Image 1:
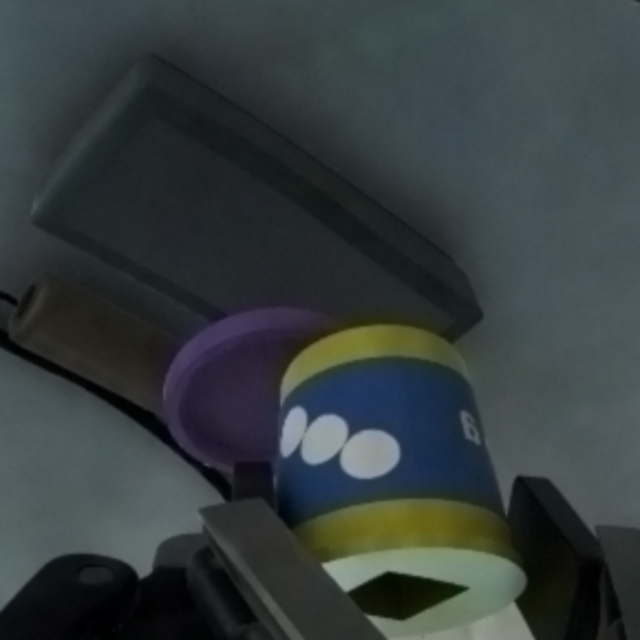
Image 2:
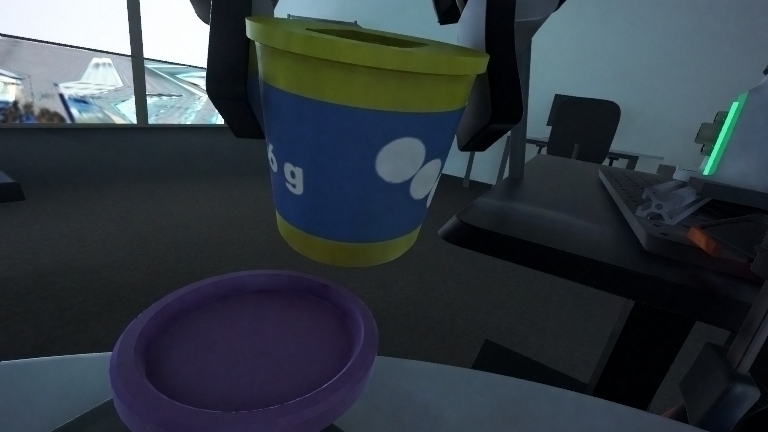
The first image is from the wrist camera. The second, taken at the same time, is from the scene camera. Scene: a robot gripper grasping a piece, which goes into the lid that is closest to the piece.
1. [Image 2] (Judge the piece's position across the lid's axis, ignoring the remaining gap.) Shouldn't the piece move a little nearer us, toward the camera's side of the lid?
Yes
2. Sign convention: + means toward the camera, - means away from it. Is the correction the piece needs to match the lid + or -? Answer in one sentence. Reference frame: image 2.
The correction is +.
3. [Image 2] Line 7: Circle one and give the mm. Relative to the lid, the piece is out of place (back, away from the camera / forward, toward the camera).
Back, away from the camera, 23.3 mm
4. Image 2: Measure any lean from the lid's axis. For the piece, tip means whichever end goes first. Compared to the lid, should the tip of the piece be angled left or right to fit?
Left.
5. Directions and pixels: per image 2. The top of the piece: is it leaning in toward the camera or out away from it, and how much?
In toward the camera, 12 degrees
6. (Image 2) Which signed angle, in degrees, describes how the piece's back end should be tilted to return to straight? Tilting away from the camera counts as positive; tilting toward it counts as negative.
+12°
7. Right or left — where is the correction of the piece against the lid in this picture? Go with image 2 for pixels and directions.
Left
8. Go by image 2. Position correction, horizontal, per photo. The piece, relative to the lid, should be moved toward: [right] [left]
Left
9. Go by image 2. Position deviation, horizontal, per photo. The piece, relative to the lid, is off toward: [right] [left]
Right
